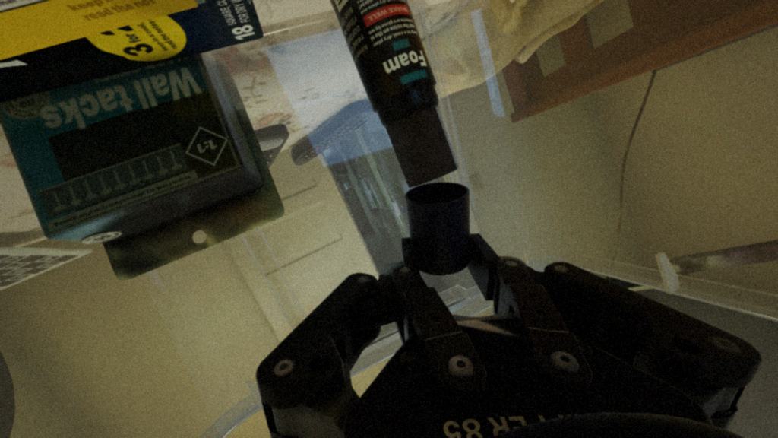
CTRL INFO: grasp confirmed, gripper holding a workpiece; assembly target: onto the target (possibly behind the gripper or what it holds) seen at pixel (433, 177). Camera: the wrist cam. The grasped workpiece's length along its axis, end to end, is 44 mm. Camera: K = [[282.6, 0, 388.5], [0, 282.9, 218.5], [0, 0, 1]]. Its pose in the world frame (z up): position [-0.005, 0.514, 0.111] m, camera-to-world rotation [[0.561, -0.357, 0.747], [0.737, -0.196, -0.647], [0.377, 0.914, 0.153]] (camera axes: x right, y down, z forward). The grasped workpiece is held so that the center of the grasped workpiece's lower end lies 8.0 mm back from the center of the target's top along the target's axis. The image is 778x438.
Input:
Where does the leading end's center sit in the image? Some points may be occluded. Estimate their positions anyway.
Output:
[436, 192]
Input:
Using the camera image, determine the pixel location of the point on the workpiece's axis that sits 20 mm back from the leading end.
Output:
[438, 225]
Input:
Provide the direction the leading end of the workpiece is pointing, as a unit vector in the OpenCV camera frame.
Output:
[-0.14, -0.90, -0.41]
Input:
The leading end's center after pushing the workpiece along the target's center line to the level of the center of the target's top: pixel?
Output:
[431, 178]
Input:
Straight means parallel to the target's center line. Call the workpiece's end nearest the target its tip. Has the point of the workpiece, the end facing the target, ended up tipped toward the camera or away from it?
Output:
Toward the camera
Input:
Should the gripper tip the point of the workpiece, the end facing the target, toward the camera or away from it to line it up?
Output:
Away from it
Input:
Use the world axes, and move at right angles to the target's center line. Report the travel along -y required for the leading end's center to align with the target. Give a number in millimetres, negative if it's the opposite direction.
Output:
-1.3
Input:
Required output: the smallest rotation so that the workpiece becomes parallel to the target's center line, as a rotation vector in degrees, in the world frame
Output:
[-20, -4, 0]
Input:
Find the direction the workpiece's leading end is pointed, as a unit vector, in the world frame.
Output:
[-0.06, 0.34, -0.94]
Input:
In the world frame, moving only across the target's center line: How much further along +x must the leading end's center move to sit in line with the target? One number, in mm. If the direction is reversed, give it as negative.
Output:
0.9
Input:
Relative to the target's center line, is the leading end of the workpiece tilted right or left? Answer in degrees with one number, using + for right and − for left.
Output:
15
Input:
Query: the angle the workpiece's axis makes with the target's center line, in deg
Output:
20°
